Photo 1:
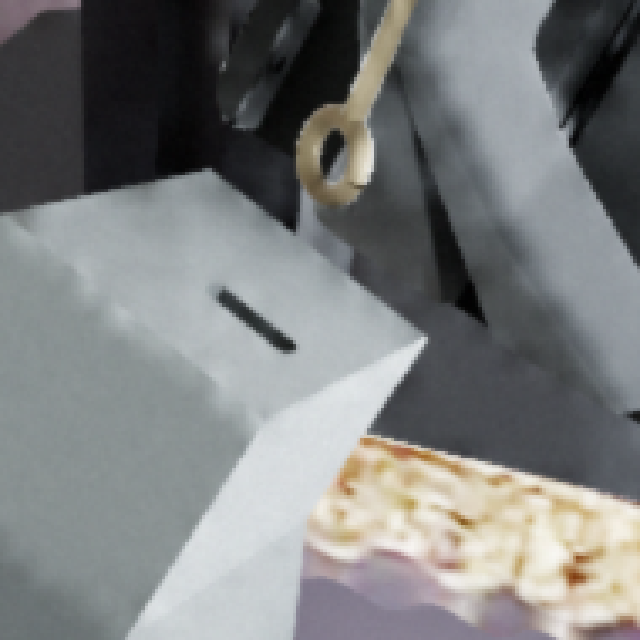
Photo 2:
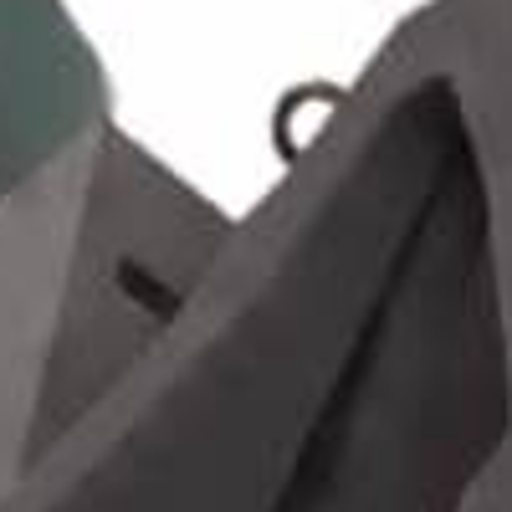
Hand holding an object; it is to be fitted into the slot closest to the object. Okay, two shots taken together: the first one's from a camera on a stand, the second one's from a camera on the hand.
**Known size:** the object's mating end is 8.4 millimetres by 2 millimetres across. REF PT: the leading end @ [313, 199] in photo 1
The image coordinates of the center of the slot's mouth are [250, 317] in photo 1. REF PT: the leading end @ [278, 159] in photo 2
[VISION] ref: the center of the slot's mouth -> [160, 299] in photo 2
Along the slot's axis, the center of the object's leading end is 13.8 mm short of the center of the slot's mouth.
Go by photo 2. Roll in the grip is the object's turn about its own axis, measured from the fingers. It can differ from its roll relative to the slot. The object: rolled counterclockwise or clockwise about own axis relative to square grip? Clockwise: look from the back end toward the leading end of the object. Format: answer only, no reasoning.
clockwise
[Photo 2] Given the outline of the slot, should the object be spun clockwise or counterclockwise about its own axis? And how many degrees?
25° counterclockwise
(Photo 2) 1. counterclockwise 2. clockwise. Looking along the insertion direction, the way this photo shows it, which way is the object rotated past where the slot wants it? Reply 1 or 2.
2
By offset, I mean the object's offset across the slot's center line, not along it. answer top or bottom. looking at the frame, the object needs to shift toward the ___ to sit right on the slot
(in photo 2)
bottom
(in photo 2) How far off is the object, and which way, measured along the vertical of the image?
2.8 mm toward the top
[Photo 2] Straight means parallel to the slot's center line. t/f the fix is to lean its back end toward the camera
true
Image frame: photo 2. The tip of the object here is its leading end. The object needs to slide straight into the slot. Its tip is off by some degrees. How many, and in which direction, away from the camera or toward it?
8 degrees, toward the camera.
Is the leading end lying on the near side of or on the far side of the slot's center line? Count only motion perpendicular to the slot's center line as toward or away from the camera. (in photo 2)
far side
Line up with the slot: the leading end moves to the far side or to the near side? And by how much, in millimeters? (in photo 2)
3.5 mm to the near side
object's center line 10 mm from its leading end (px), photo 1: [363, 93]
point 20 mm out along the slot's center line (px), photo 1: [367, 128]
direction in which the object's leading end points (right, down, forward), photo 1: [-0.42, 0.76, 0.50]
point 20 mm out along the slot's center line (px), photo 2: [335, 156]
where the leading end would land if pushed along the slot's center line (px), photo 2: [162, 253]
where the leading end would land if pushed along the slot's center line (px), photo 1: [232, 330]
